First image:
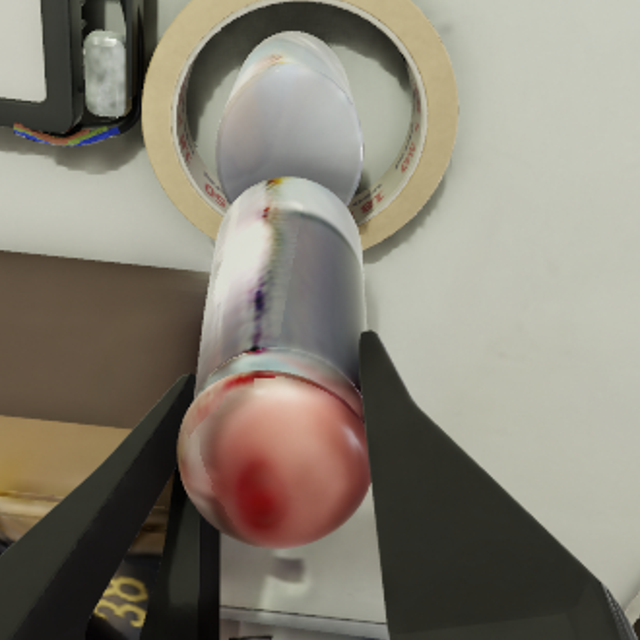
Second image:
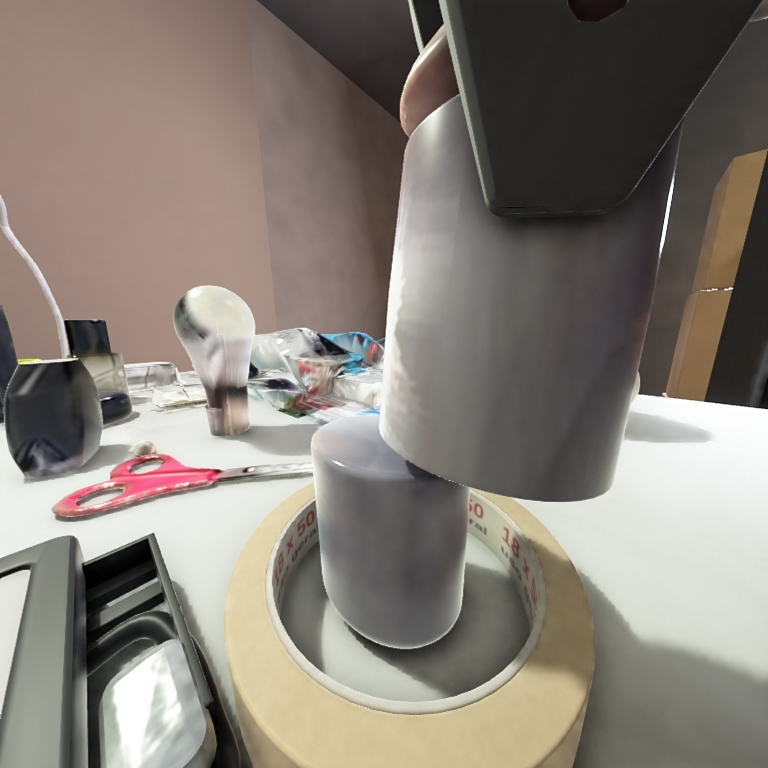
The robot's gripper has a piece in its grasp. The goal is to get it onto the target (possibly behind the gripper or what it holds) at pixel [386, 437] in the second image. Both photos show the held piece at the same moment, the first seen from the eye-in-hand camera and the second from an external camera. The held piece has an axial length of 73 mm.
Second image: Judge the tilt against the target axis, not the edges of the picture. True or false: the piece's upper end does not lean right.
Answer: false

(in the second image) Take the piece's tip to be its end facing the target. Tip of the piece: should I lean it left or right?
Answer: Right.

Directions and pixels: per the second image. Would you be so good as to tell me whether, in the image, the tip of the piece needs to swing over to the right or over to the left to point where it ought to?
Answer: It needs to swing 3° over to the right.

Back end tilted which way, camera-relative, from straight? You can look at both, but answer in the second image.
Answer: Toward the camera.

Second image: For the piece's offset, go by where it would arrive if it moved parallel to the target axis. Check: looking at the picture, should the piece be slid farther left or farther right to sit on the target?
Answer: Farther left

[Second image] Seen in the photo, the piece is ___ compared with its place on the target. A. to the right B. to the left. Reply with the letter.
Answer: A

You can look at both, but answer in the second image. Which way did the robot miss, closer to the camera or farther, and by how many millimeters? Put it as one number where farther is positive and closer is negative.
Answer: -11.5 mm

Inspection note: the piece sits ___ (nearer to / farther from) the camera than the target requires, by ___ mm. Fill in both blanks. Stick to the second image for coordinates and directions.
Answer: Nearer to, 11.5 mm
